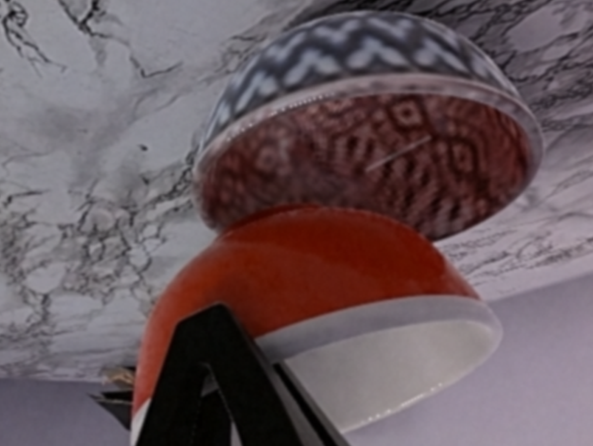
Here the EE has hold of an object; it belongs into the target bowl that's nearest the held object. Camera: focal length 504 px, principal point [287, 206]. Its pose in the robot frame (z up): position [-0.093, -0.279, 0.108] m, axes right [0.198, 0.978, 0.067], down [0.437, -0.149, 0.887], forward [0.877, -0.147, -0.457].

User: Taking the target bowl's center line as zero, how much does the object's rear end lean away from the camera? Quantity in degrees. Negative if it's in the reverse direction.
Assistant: -6.7
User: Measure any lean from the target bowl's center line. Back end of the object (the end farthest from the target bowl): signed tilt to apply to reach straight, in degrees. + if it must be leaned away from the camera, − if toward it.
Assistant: 6.7°
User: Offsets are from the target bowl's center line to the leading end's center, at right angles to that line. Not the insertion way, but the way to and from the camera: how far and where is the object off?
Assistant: 16.9 mm too far from the camera
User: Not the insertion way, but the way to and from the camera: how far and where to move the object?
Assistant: 16.9 mm closer to the camera
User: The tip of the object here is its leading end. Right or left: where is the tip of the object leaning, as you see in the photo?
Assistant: left
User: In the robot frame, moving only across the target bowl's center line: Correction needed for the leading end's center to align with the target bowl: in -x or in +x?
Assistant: -x
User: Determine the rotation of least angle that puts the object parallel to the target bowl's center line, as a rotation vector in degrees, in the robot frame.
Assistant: [13, 5, 0]
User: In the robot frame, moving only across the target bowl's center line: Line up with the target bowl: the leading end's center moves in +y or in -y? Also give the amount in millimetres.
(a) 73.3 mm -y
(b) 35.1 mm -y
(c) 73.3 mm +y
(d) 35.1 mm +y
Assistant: d
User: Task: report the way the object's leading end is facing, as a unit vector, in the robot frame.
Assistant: [0.09, -0.23, -0.97]
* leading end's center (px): [275, 245]
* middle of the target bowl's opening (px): [362, 199]
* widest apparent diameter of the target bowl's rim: 336 px
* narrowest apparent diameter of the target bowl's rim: 156 px
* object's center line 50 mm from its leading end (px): [315, 372]
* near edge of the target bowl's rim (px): [370, 95]
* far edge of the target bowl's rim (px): [358, 257]
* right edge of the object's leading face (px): [342, 225]
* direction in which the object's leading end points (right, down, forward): [-0.27, -0.79, 0.56]
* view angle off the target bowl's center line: 63.0°
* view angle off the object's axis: 60.0°
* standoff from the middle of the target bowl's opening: 7.2 mm
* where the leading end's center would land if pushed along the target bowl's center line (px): [274, 228]
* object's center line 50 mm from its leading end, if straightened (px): [283, 383]
